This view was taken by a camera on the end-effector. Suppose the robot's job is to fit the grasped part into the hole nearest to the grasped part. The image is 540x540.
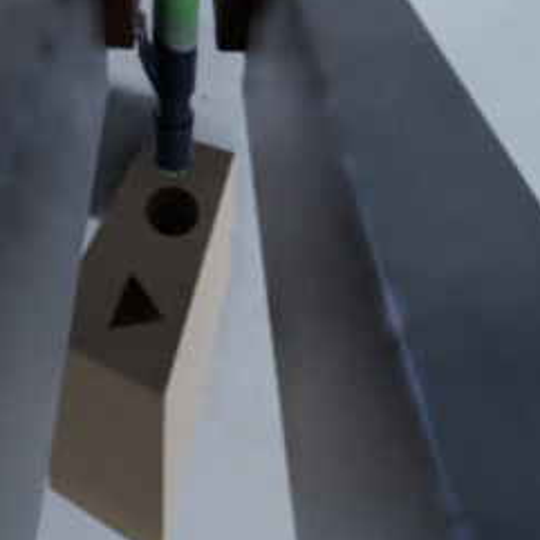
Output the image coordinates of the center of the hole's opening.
[172, 210]
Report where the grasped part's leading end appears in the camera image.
[172, 157]
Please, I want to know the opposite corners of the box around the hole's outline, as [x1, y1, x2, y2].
[145, 186, 199, 236]
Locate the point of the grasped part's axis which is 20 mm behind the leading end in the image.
[174, 85]
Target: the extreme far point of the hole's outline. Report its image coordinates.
[172, 186]
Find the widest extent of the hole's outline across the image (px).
54
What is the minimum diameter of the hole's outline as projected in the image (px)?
49
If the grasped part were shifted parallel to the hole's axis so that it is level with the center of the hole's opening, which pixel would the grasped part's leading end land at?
[171, 232]
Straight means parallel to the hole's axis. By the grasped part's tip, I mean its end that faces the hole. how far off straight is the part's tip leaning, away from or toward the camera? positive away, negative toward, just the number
+5.6°
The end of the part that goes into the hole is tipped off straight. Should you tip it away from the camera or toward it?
toward
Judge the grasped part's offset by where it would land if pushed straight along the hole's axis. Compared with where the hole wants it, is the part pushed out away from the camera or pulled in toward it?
Pulled in
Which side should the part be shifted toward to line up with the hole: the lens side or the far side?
the far side
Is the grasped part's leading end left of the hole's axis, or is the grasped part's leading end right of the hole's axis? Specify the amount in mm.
0 mm
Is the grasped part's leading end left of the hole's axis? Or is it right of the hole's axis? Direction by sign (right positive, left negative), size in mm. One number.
0
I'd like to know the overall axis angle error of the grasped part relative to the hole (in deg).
5.7
